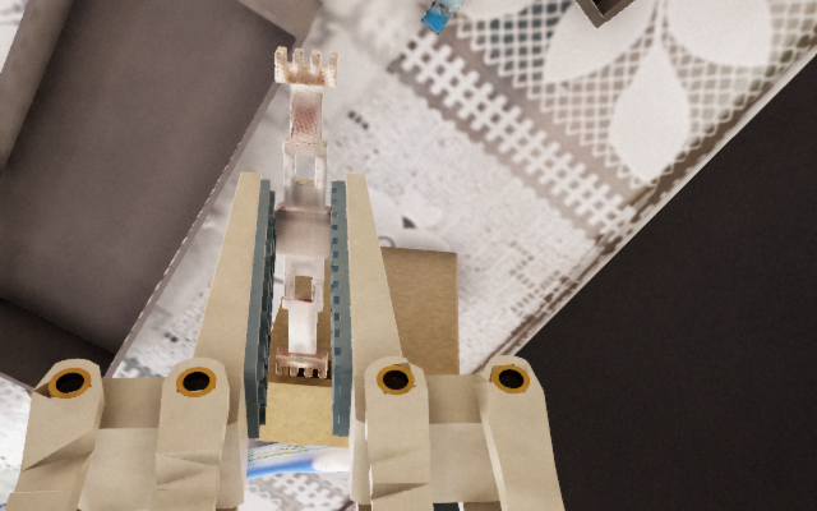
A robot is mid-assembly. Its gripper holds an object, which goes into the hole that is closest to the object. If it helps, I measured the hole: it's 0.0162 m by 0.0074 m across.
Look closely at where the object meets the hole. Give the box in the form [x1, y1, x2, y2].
[190, 180, 430, 420]
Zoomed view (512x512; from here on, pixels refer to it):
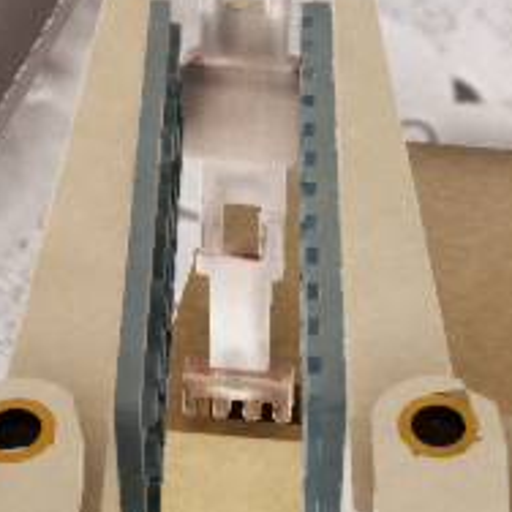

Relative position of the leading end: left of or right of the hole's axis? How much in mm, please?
4 mm left

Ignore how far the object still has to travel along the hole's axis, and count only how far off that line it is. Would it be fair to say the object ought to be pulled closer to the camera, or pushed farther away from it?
pushed

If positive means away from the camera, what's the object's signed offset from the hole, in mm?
-2 mm

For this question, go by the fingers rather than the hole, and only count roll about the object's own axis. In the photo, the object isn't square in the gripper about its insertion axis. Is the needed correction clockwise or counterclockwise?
Counterclockwise

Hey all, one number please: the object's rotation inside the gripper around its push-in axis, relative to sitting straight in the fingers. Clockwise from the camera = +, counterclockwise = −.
8°

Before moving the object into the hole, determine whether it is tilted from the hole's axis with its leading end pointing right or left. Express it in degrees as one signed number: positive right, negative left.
0

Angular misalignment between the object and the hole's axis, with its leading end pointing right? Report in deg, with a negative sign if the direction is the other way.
0

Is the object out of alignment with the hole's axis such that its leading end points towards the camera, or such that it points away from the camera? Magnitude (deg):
0 deg
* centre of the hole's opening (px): (272, 402)
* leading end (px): (237, 410)
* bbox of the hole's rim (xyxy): [199, 377, 343, 427]
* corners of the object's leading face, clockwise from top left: (187, 397), (292, 406), (288, 424), (182, 415)
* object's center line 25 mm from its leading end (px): (241, 232)
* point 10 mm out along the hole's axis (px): (273, 334)
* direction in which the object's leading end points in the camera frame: [-0.08, 0.86, 0.51]

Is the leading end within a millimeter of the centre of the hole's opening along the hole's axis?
yes
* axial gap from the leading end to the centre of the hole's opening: 1 mm
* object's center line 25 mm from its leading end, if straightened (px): (239, 232)
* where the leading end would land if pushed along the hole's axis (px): (237, 414)
